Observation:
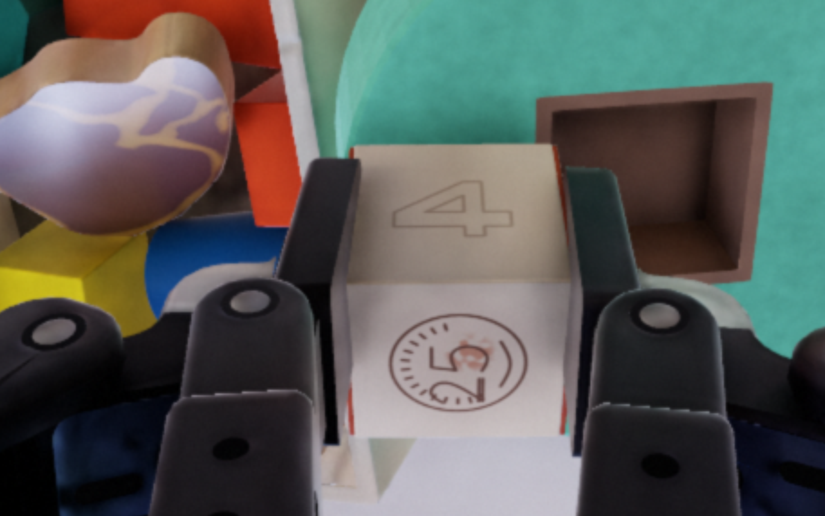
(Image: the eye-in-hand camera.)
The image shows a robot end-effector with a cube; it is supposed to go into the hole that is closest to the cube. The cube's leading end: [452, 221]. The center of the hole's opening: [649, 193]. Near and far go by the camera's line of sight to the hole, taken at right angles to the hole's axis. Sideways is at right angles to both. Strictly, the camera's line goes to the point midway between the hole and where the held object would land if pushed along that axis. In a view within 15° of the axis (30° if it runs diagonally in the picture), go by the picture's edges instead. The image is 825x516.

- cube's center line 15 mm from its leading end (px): [453, 288]
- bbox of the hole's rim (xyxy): [547, 96, 756, 285]
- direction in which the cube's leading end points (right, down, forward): [0.00, -0.60, 0.80]
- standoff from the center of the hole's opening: 9.0 mm
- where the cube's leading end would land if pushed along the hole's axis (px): [445, 194]
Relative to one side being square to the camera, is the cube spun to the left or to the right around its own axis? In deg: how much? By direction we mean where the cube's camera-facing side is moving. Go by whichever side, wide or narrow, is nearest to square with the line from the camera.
0 degrees
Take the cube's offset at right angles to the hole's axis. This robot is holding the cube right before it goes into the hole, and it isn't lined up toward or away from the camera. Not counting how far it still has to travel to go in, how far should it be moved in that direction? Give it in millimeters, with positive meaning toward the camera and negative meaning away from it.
-14.0 mm
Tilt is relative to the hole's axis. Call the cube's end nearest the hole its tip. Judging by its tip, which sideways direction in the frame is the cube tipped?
Right
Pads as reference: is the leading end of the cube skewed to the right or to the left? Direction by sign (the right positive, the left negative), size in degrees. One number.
-1
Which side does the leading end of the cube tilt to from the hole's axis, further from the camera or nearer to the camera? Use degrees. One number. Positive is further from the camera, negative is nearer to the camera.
-7
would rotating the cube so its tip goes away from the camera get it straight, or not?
yes
